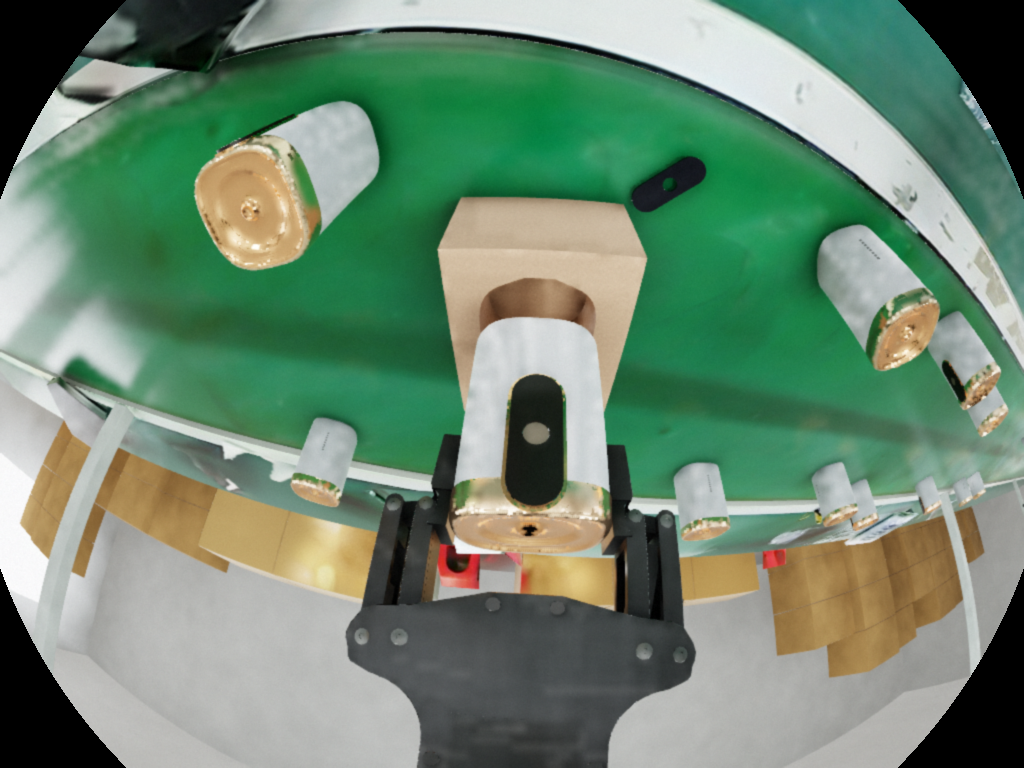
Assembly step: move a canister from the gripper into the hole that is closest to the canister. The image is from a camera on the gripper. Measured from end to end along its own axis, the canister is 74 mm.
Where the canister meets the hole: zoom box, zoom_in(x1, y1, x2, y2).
zoom_in(330, 210, 780, 660)
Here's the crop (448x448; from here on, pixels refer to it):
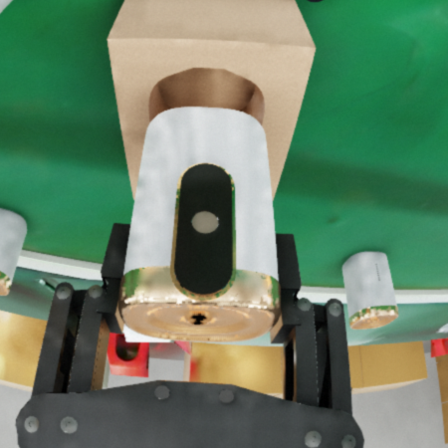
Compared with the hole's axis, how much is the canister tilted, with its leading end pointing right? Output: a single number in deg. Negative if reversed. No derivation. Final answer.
0
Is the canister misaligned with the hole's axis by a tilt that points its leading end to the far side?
No
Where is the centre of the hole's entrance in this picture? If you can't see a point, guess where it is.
(206, 119)
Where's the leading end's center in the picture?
(205, 148)
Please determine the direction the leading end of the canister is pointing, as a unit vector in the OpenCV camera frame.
[0.06, -0.79, 0.61]
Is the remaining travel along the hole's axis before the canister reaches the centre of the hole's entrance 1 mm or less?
No
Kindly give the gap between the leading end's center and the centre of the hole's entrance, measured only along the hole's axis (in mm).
18
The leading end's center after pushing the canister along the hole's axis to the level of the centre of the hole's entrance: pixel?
(205, 119)
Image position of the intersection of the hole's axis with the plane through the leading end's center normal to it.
(205, 148)
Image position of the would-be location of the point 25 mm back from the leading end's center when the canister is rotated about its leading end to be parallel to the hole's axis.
(203, 196)
